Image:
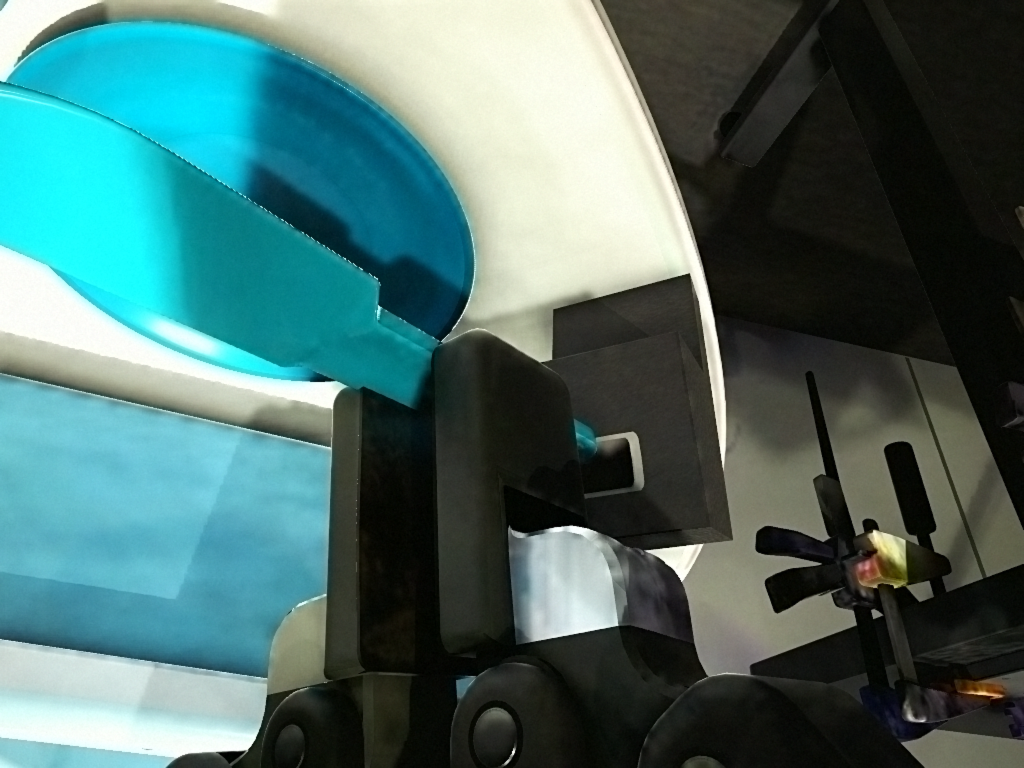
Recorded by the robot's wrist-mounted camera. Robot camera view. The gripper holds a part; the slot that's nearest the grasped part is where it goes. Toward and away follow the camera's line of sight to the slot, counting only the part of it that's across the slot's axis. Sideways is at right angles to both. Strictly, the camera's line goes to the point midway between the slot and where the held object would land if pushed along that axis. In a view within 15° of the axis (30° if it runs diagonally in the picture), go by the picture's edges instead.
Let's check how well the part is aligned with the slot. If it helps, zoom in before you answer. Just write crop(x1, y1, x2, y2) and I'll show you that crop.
crop(420, 240, 730, 550)
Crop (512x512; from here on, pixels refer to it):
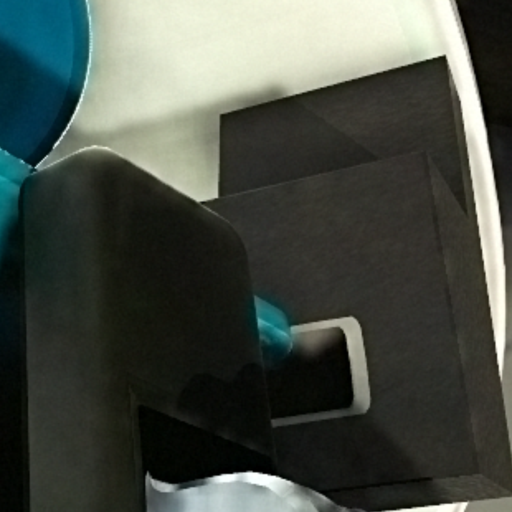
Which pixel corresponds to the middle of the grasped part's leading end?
[261, 358]
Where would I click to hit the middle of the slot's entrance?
[266, 379]
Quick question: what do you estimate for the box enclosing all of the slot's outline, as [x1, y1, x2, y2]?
[184, 324, 355, 431]
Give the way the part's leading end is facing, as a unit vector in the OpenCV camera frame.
[0.59, 0.34, 0.73]
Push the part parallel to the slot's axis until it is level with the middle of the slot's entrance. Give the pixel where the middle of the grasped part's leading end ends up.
[274, 366]
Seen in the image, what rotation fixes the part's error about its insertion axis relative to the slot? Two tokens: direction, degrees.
clockwise 7
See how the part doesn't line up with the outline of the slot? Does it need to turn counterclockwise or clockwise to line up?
clockwise
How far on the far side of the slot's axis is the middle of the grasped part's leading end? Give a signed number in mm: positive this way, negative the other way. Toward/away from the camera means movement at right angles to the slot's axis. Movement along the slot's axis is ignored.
-0.2
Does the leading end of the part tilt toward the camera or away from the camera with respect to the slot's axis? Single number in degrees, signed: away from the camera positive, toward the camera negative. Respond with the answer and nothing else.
-13
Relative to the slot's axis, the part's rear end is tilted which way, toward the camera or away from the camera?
away
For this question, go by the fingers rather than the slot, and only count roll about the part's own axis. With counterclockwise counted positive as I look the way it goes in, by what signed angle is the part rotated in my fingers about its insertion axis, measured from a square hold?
2°
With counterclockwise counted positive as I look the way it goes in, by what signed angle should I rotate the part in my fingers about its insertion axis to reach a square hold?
-2°
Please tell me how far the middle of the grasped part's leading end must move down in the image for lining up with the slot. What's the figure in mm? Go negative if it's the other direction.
1.6
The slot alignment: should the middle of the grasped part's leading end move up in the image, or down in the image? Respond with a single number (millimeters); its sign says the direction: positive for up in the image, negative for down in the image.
-1.6
